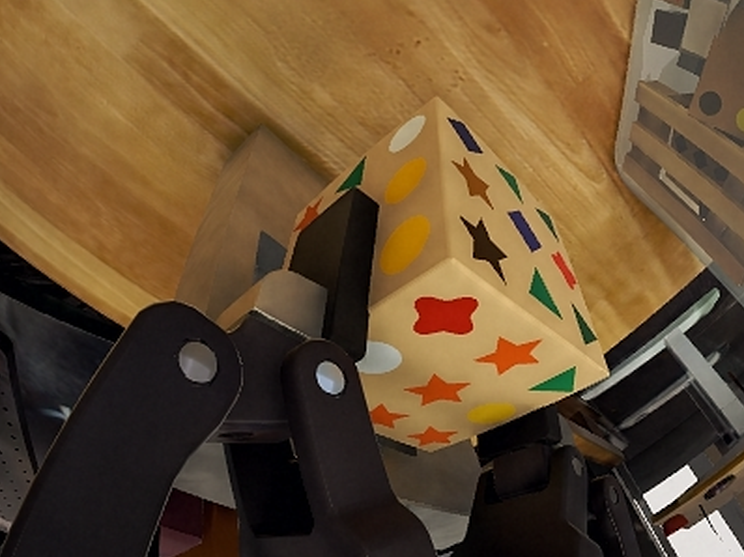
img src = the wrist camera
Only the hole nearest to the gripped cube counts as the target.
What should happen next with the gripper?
Swing the gripped cube's rear end 4° up in the image and 14° away from the camera, pivoting on its leading end. Shift the gripped cube 2.6 mm up in the image and 4.3 mm away from the camera. Then slide it straight in.
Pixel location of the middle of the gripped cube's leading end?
(357, 336)
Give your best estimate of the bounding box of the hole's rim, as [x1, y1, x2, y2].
[242, 228, 419, 458]
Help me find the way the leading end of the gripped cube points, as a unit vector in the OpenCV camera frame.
[-0.78, 0.53, 0.34]
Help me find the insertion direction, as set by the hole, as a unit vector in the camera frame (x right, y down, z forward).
[-0.78, 0.62, 0.11]
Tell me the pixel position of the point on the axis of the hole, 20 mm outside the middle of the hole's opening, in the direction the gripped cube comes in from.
(380, 306)
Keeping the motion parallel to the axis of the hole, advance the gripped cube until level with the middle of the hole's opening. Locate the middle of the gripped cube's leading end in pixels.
(332, 354)
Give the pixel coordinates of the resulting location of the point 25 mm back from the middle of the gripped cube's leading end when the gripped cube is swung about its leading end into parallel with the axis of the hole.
(423, 285)
